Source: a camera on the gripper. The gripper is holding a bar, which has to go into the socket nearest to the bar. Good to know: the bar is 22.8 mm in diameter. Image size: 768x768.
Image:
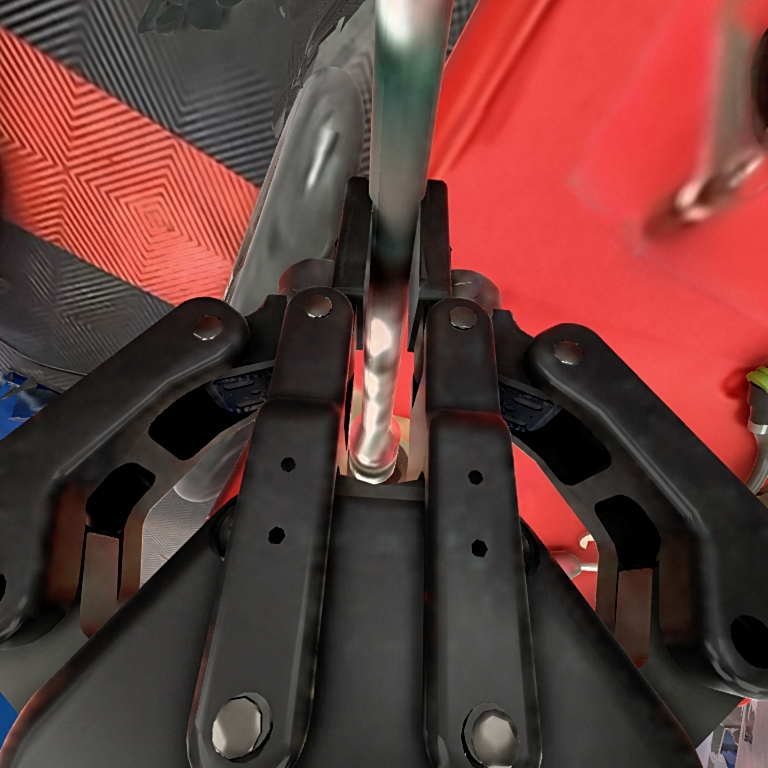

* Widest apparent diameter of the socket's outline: 55 px
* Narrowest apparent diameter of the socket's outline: 53 px
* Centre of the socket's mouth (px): [375, 466]
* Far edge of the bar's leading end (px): [369, 442]
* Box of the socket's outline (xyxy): [348, 440, 403, 493]
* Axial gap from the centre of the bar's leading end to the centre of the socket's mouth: 4.2 mm
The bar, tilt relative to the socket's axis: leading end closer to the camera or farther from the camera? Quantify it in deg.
7° closer
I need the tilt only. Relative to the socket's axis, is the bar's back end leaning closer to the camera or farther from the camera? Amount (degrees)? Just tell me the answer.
7° farther
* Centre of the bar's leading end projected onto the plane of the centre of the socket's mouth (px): [372, 465]
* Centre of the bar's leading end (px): [372, 462]
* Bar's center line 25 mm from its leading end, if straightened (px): [369, 444]
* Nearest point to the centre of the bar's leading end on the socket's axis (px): [375, 463]
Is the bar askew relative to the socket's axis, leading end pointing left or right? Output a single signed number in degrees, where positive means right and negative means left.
-6
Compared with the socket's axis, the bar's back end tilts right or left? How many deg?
6° right
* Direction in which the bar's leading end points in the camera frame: [-0.06, 0.61, 0.79]
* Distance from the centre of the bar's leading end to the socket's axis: 1.7 mm
